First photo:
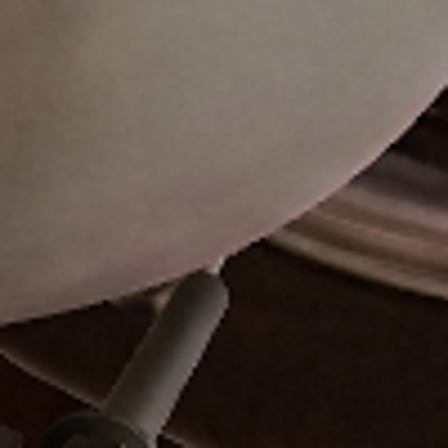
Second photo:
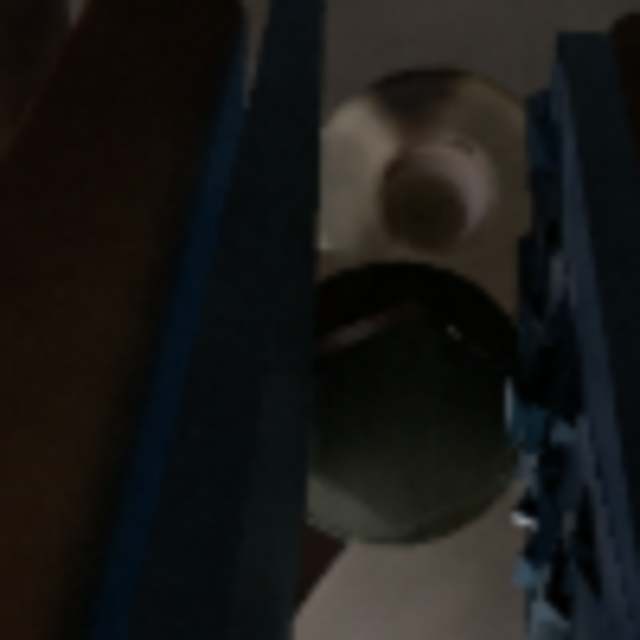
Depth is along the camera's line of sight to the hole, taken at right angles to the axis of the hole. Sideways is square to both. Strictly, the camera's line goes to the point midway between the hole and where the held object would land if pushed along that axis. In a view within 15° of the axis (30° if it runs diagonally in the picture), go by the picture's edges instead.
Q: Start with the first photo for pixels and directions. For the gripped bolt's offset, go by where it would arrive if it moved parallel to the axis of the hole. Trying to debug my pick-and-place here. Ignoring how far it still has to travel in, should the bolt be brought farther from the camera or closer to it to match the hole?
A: Farther
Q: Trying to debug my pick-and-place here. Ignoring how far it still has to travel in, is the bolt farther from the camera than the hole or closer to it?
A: Closer
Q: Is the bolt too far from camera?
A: No
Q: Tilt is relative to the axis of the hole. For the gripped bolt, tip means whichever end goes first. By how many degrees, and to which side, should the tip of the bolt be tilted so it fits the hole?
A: 5° to the left
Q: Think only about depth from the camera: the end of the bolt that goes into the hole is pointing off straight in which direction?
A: Away from the camera
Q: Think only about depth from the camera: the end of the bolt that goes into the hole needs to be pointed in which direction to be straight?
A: Toward the camera
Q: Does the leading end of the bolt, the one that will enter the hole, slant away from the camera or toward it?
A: away
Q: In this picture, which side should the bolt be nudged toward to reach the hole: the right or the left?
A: It should be nudged toward the left.
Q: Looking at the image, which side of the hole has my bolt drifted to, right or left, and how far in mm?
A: Right, 6.8 mm
